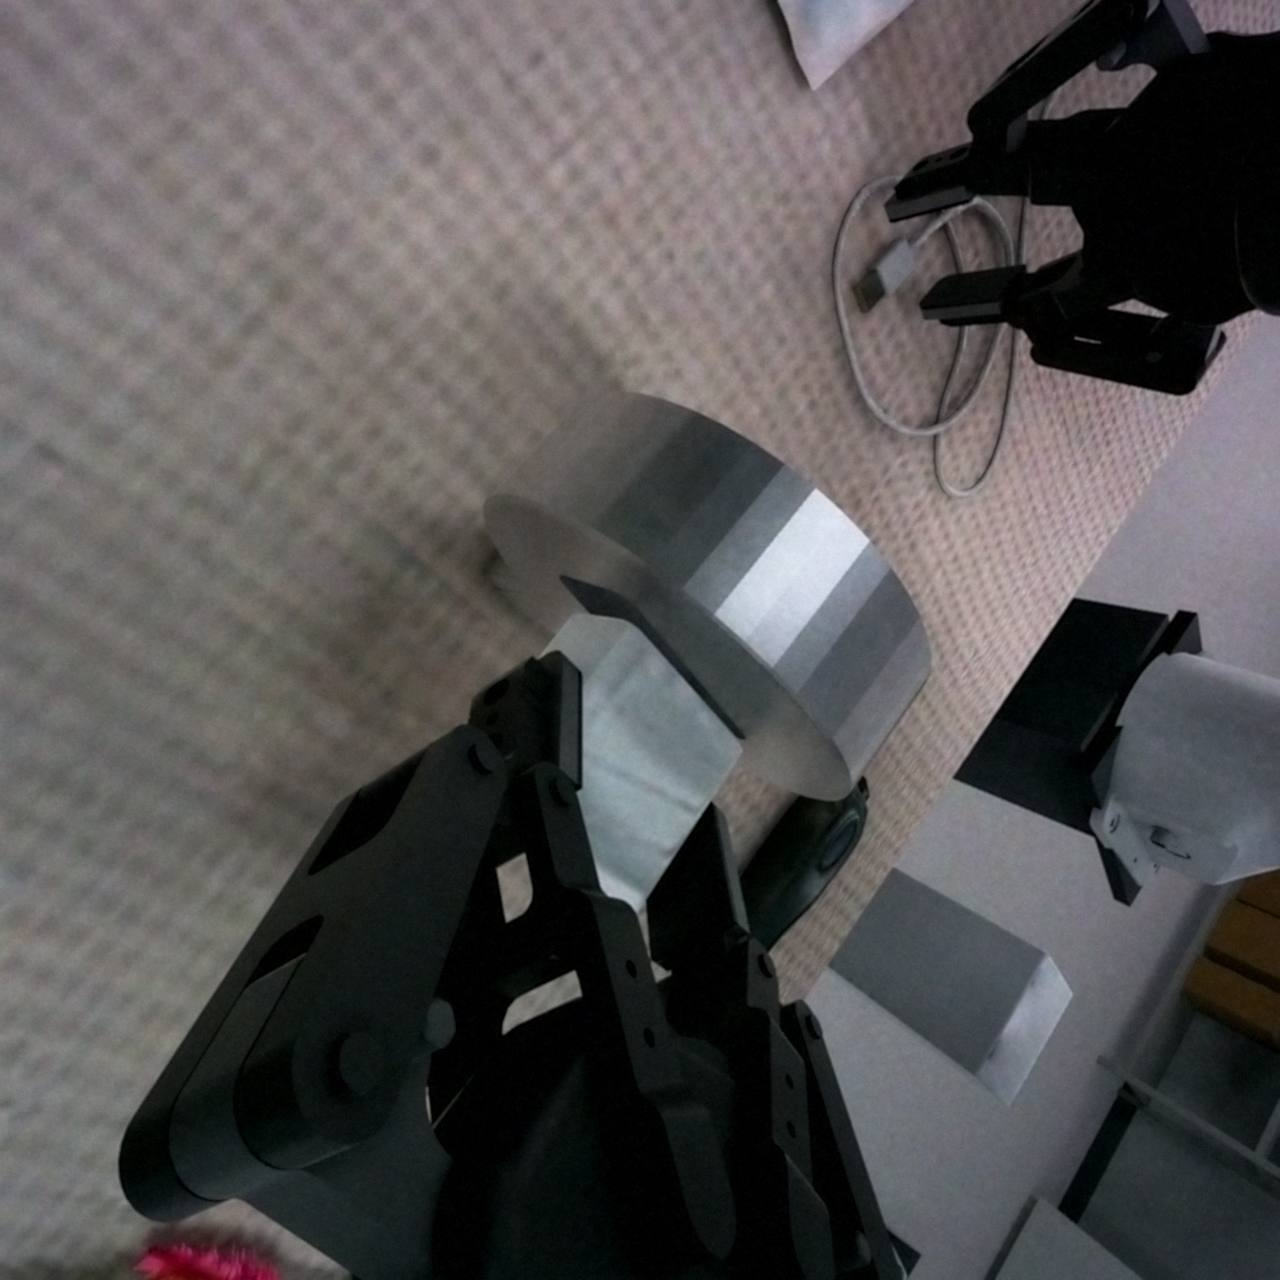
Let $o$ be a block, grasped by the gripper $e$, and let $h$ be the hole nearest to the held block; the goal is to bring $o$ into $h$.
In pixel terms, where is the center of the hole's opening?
(653, 659)

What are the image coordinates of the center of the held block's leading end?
(661, 681)

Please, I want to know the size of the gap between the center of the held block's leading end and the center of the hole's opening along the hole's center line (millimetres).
2 mm

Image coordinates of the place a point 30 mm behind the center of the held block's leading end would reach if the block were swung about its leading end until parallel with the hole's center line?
(585, 775)

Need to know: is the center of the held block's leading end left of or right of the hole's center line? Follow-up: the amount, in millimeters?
right, 5 mm

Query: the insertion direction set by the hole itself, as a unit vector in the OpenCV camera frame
[0.62, -0.75, 0.23]

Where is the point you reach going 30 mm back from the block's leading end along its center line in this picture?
(590, 779)

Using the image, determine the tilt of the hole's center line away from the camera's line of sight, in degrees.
77°

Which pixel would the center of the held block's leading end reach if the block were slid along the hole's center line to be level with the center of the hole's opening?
(667, 673)

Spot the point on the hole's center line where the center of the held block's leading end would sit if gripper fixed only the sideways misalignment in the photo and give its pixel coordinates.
(647, 667)

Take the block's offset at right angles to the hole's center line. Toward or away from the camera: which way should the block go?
Toward the camera

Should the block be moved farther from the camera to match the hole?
No

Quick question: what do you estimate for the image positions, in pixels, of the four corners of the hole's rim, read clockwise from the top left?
(551, 571), (626, 594), (753, 745), (674, 707)

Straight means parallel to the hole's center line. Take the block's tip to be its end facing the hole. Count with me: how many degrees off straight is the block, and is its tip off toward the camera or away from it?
5 degrees, away from the camera.

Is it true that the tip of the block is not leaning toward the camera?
Yes

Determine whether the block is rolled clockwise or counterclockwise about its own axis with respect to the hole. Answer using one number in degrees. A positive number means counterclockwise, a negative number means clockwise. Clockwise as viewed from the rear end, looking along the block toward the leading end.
4

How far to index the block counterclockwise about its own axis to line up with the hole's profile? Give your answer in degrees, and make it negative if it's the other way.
-4
